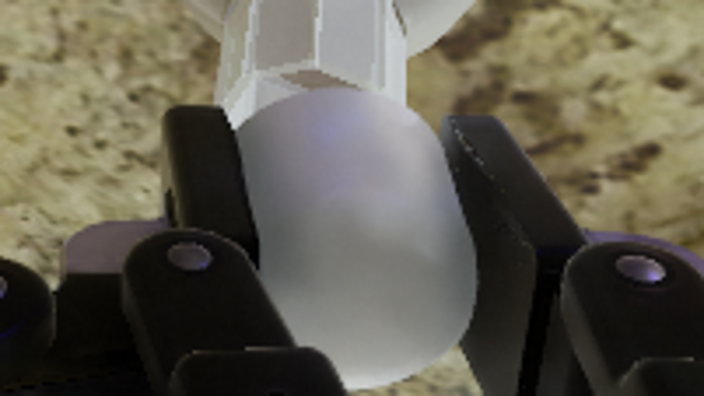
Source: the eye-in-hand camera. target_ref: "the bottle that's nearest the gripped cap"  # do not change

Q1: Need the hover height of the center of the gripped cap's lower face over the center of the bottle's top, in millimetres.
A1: 4.8
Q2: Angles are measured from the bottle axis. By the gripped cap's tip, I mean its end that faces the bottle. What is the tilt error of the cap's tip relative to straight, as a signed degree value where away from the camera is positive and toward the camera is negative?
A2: +9°
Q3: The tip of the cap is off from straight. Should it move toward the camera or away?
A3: toward
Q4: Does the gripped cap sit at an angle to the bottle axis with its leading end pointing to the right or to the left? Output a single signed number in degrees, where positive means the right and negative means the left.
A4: -10
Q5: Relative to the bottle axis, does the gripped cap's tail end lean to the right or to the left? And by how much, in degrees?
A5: 10° right
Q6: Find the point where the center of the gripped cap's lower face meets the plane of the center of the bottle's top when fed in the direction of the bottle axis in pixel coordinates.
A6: (329, 155)
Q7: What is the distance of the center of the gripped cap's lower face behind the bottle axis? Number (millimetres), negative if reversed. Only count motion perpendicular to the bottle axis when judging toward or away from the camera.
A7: 4.0
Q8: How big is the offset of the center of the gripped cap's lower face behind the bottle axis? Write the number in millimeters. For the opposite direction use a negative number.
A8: 4.0
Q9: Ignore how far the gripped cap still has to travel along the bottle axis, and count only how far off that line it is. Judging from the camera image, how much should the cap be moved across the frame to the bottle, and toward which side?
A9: 2.8 mm toward the left
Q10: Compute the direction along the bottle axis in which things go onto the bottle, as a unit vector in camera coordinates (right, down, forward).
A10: [0.18, -0.64, 0.74]
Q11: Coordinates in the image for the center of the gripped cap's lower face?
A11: (327, 184)
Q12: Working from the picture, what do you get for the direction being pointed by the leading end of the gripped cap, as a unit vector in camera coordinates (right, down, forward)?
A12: [0.01, -0.52, 0.85]
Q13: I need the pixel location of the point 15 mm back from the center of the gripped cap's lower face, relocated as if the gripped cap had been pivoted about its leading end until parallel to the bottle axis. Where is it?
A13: (321, 281)
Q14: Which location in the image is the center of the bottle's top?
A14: (307, 131)
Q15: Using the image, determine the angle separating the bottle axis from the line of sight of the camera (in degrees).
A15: 44
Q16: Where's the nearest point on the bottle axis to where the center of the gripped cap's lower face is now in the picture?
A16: (304, 159)
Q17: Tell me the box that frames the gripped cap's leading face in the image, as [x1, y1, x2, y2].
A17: [208, 86, 446, 274]
